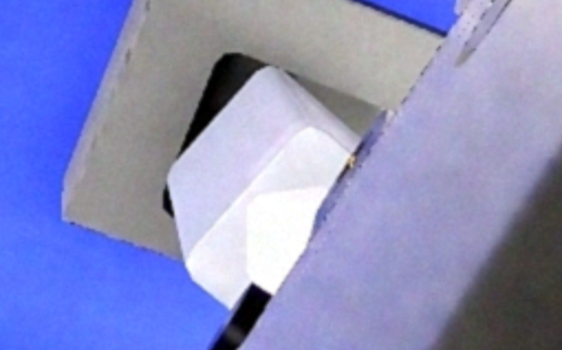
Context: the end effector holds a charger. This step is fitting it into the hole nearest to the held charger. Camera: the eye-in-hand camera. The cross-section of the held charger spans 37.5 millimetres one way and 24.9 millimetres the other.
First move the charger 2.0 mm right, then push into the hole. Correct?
No. Roll the charger 19.9 degrees counterclockwise, as seen from its rear end. Then make that move, and guide it straight in.
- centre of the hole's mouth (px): (307, 173)
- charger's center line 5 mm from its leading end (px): (308, 203)
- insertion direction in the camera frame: [-0.15, -0.18, 0.97]
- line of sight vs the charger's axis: 17.8 degrees
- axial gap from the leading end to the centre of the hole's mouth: 9.5 mm
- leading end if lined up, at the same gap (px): (316, 187)
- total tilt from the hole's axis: 1.2 degrees
